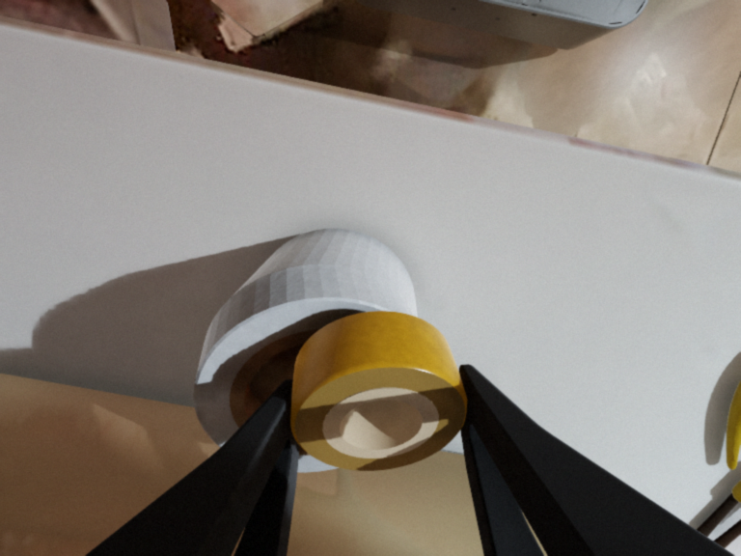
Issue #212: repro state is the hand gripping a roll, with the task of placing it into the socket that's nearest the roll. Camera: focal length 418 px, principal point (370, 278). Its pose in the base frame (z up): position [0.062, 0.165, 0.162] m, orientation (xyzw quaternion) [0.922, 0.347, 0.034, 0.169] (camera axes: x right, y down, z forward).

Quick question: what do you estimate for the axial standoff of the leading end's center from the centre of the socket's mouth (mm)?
5.1 mm
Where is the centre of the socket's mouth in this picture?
(321, 398)
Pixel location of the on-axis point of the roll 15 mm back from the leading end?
(379, 413)
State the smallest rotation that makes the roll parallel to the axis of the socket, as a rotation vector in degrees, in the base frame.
[-7, 0, 2]
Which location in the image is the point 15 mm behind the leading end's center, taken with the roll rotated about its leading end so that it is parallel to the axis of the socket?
(385, 409)
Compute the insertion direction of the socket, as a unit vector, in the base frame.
[-0.31, 0.00, -0.95]
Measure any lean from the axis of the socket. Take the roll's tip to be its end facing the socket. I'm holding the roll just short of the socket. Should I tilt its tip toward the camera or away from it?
Away from the camera.
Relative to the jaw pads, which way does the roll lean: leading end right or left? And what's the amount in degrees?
left, 5°
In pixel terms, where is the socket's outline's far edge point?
(332, 444)
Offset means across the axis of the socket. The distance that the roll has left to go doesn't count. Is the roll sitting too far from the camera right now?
No
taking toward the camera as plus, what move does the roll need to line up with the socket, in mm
-13.2 mm
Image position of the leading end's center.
(373, 367)
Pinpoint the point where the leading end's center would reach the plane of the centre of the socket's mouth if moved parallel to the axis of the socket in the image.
(370, 354)
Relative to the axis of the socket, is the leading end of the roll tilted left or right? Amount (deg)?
right, 6°
